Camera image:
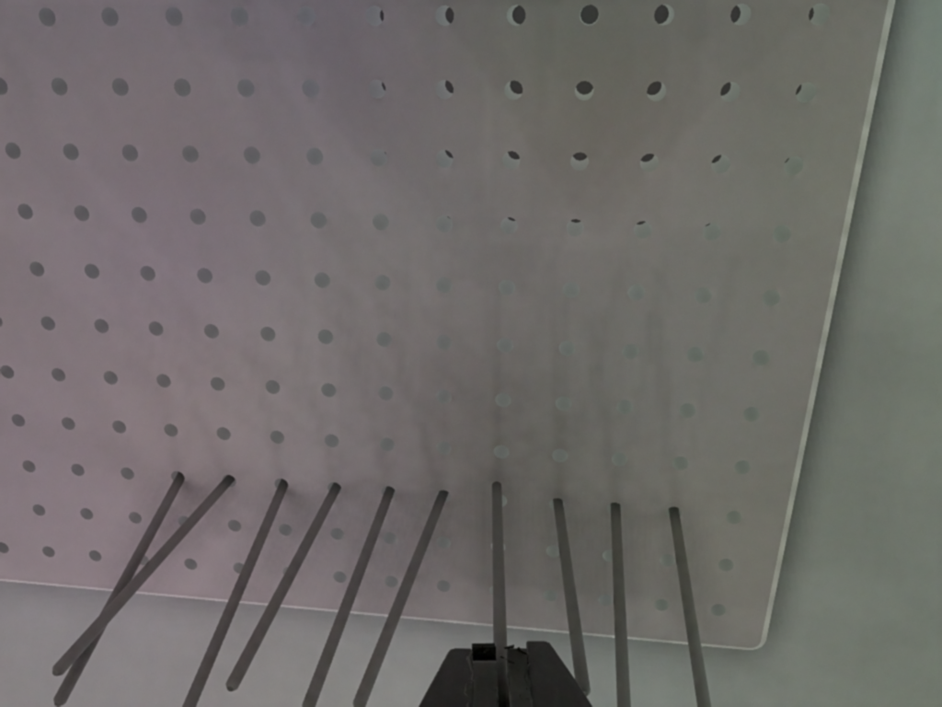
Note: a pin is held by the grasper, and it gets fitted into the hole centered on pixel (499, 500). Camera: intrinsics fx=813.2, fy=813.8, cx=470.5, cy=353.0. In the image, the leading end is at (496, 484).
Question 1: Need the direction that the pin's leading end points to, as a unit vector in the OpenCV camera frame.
[0.02, -0.32, 0.95]
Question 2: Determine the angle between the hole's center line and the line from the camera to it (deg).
34°
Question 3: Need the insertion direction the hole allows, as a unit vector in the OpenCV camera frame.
[0.14, -0.39, 0.91]
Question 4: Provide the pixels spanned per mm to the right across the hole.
5.7
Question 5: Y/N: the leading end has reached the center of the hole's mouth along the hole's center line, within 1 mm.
Yes
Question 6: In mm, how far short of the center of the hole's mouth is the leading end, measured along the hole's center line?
0.8 mm
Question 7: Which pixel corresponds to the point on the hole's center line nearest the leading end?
(499, 503)
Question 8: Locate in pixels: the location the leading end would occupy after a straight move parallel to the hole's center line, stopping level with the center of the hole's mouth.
(497, 481)
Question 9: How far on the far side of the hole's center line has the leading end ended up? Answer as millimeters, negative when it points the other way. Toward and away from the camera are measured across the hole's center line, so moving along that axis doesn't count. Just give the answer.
-3.7
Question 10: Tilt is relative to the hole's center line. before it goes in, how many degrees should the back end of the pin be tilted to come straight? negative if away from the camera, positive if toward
-6°
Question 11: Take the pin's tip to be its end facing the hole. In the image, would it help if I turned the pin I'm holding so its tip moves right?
Yes
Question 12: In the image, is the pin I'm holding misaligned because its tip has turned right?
No
